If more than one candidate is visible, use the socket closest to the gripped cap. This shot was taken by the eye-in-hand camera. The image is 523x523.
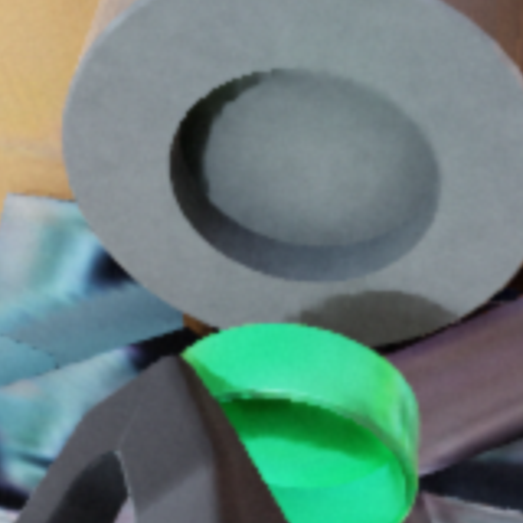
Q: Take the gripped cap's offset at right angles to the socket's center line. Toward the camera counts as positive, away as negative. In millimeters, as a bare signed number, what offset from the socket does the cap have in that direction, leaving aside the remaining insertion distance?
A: -15.5
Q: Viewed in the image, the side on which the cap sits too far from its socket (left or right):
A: Right
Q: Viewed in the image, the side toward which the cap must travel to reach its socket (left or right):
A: Left
